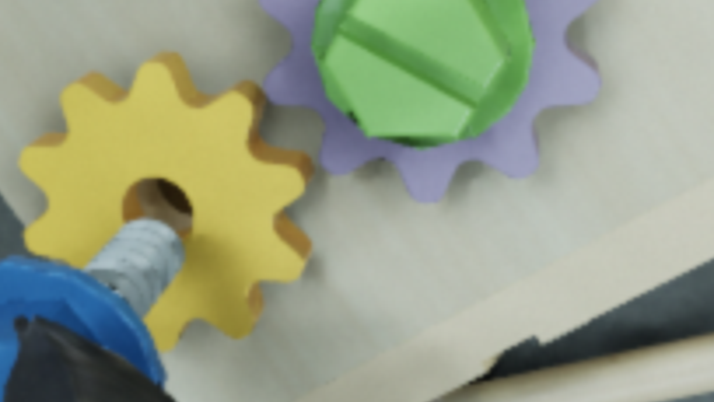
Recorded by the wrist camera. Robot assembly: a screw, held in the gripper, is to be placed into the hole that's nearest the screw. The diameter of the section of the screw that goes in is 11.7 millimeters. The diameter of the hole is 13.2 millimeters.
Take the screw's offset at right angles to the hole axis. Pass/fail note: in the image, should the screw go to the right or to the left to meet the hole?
To the left

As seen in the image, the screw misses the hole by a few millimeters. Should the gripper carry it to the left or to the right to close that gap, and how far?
To the left, 5.3 mm

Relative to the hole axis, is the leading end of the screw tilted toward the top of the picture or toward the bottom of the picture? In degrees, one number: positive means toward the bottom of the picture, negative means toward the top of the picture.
-1

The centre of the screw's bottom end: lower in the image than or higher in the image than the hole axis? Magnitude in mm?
0.6 mm higher

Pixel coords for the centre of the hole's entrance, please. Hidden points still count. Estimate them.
[156, 213]

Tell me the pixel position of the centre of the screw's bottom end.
[155, 248]

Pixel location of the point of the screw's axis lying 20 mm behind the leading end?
[112, 300]

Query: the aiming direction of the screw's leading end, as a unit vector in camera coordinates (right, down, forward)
[0.31, -0.31, 0.90]

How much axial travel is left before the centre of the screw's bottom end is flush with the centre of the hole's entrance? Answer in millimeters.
16.7 mm

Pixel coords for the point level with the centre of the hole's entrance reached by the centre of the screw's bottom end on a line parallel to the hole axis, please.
[185, 213]
